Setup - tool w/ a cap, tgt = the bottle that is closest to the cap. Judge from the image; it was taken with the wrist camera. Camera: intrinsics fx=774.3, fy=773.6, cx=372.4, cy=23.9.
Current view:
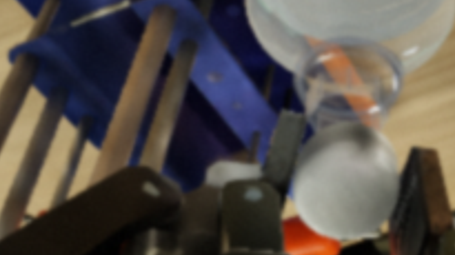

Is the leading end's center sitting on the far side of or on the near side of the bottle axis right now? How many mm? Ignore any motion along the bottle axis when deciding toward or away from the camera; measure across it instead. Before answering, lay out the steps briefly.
Leading end at [347, 170], bottle at [347, 117]
Gap along the axis ≈ 10.4 mm
Pushed straight on, it lands at [347, 138]
Its miss has a component of 21.2 px to the far side
Scale that way ≈ 2.5 px/mm
Offset = 21.2 / 2.5 = 8.5 mm
Final answer: far side, 8.5 mm
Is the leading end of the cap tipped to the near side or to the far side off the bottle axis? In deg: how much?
far side, 26°
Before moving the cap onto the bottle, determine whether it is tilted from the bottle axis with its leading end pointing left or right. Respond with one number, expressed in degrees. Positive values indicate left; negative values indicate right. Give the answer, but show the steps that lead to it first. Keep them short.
Leading end at [347, 170]
10 mm back along its center line: [346, 189]
If it were straight, that would be at [346, 203]
The difference has a component of 0.1 px right
At about 4.08 px/mm, that's 0.1 / 4.08 = 0.0 mm
Its tail end leans asin(0.0 / 10) = 0° that way
Final answer: 0
